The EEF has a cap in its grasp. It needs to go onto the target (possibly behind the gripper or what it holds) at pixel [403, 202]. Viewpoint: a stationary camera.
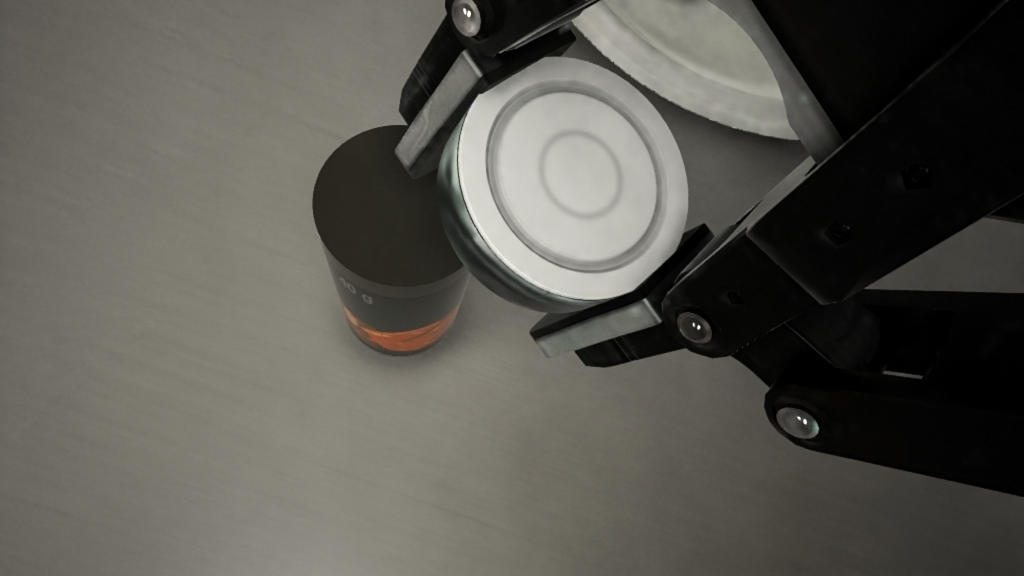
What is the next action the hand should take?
Tilt the cap's rear end 12 degrees to the left, pivoting on its leading end. Move the cap 0.0276 m to the left and 0.0079 m further from the camera. Then guide it straight on.
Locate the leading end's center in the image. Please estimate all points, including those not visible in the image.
(548, 200)
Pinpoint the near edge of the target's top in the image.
(379, 284)
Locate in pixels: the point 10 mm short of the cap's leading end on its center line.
(574, 180)
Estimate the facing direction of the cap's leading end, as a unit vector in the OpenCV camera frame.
[-0.36, 0.20, 0.91]
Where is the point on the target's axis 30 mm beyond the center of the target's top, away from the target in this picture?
(405, 136)
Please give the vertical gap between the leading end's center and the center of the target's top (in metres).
0.0358
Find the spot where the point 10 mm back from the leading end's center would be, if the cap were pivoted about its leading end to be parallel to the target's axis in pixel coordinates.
(562, 174)
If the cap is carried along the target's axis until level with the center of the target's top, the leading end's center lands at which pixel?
(512, 264)
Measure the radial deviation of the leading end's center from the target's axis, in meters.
0.0287
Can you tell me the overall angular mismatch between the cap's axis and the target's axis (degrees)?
12
